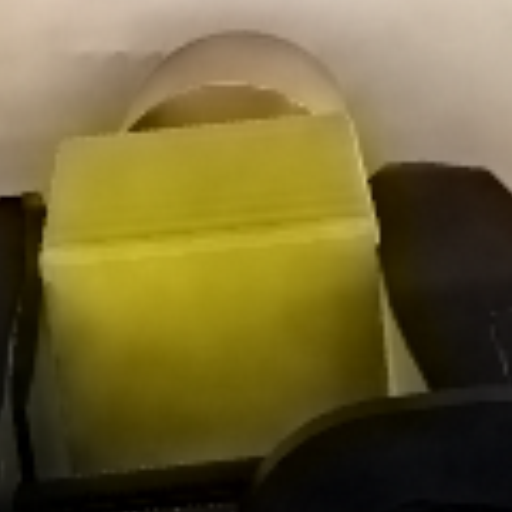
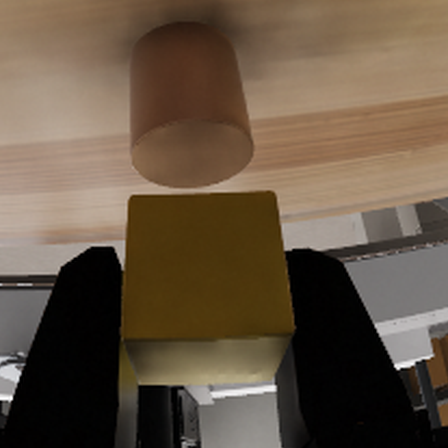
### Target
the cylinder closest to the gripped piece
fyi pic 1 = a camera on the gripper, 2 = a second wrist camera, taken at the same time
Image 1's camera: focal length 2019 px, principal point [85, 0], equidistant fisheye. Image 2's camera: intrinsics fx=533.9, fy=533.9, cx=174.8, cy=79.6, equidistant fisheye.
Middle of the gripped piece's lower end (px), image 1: [218, 265]
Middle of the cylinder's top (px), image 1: [229, 214]
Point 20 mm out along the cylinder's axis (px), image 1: [219, 271]
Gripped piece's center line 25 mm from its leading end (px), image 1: [223, 380]
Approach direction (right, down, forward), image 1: [0.12, -0.17, 0.98]
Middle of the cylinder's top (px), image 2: [193, 158]
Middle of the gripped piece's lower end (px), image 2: [201, 231]
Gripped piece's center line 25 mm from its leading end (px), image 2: [206, 346]
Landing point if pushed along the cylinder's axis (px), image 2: [194, 158]
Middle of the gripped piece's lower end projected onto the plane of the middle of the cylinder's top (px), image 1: [227, 213]

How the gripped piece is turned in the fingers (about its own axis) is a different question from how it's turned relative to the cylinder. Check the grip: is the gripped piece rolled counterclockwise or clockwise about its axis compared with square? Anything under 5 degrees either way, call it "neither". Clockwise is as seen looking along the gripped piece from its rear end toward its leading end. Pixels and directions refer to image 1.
neither

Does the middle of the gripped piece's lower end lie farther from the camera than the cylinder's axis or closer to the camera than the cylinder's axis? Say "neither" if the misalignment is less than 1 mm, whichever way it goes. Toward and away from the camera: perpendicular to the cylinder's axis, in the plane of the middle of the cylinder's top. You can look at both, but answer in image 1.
neither

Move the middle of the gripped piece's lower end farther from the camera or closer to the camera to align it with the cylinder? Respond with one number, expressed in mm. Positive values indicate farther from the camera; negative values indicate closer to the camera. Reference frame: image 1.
0.0

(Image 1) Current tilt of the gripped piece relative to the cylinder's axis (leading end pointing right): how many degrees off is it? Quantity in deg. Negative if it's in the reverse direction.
-5

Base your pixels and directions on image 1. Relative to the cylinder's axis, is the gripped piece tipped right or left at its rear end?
Right

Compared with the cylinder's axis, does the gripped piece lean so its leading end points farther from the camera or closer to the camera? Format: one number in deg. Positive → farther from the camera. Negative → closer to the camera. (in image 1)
-5

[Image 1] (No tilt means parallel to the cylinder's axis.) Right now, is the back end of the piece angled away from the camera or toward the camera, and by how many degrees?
Away from the camera, 5 degrees
